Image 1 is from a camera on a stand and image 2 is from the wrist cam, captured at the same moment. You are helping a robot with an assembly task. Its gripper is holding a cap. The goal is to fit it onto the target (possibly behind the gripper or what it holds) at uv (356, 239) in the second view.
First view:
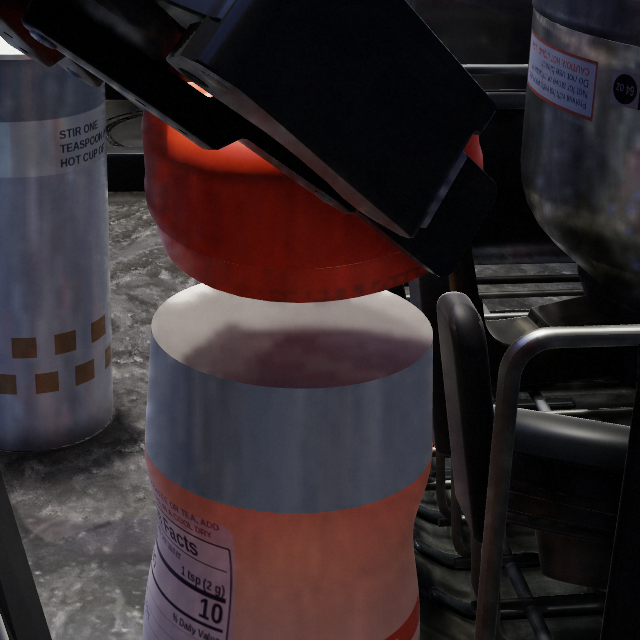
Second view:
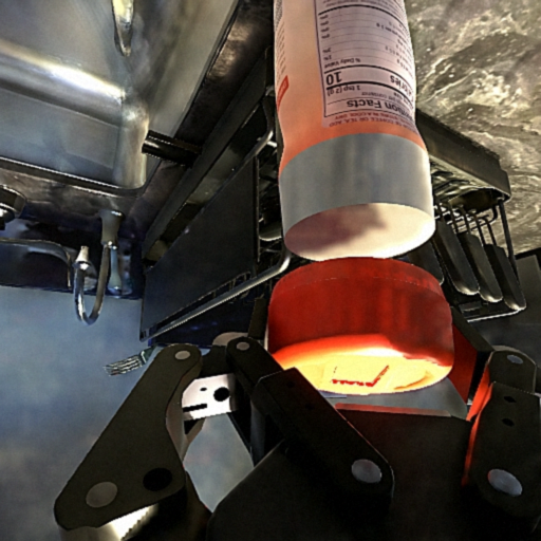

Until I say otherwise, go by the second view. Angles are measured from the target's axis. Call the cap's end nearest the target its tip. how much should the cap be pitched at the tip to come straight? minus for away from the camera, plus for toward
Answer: +13°
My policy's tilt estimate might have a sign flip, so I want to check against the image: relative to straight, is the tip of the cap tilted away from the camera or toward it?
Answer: The tip is tilted away from the camera.
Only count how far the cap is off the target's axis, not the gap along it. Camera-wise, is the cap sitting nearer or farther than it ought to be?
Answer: farther
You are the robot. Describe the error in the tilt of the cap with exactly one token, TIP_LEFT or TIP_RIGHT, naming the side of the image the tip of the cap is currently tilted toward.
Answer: TIP_RIGHT
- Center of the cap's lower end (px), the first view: [317, 214]
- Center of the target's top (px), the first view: [292, 324]
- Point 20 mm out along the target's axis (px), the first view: [295, 245]
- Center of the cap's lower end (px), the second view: [352, 299]
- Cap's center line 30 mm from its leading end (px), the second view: [355, 367]
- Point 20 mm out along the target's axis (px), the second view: [360, 280]
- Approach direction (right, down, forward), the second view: [-0.01, -0.95, 0.32]
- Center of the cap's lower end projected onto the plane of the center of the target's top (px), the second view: [347, 242]
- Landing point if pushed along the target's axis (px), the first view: [313, 325]
